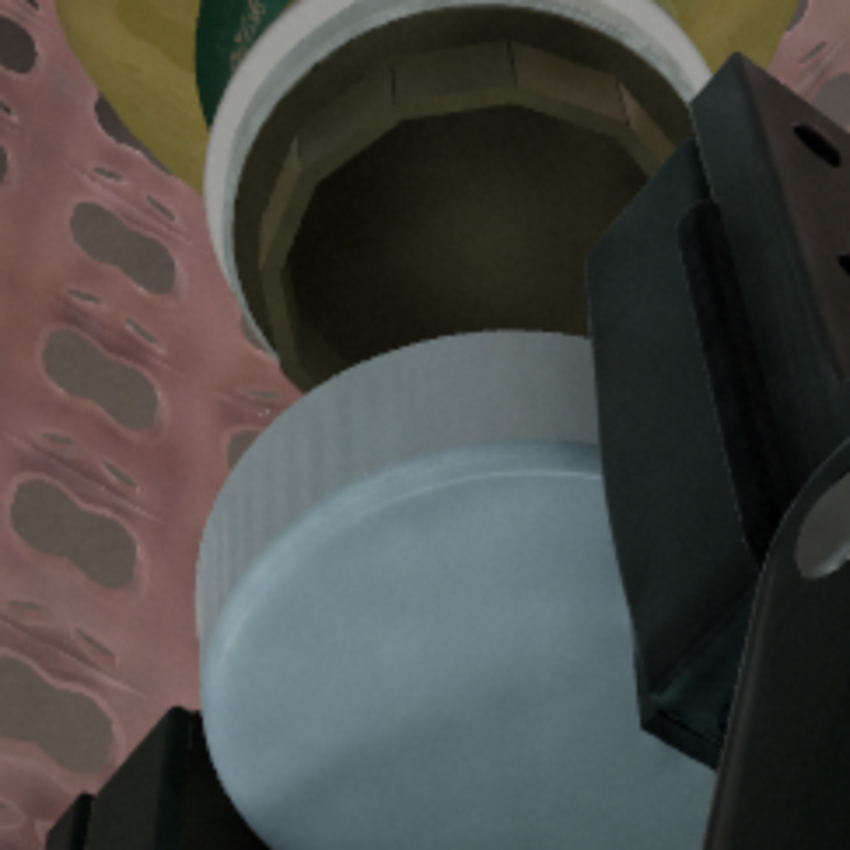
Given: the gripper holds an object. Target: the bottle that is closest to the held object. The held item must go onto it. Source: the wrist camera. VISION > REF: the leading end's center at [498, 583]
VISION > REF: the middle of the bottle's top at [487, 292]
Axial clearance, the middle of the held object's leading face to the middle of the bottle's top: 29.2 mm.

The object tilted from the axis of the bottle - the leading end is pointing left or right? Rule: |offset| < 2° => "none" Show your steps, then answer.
Leading end at [498, 583]
10 mm back along its center line: [511, 681]
If it were straight, that would be at [512, 681]
The difference has a component of 1.0 px left
At about 16.2 px/mm, that's 1.0 / 16.2 = 0.1 mm
Its back end leans asin(0.1 / 10) = 1° that way, so its leading end points right
Final answer: none

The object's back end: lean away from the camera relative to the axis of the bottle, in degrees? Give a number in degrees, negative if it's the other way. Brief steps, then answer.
If it were straight, the object would be seen about 37° from end-on
It's seen about 37° from end-on
Its back end leans 37 - 37 = 0°
Final answer: 0

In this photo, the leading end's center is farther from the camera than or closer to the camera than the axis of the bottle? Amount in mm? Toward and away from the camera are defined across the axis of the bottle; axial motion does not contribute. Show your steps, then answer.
Leading end at [498, 583], bottle at [487, 292]
Gap along the axis ≈ 29.2 mm
Pushed straight on, it lands at [465, 349]
Its miss has a component of 52.9 px farther from the camera
Scale that way ≈ 11.48 px/mm
Offset = 52.9 / 11.48 = 4.6 mm
Final answer: farther, 4.6 mm

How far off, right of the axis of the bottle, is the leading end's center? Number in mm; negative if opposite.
-2.3

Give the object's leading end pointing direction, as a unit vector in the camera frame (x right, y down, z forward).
[-0.11, -0.55, 0.83]

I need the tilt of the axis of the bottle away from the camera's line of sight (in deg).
31°

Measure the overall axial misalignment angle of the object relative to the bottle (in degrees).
0°
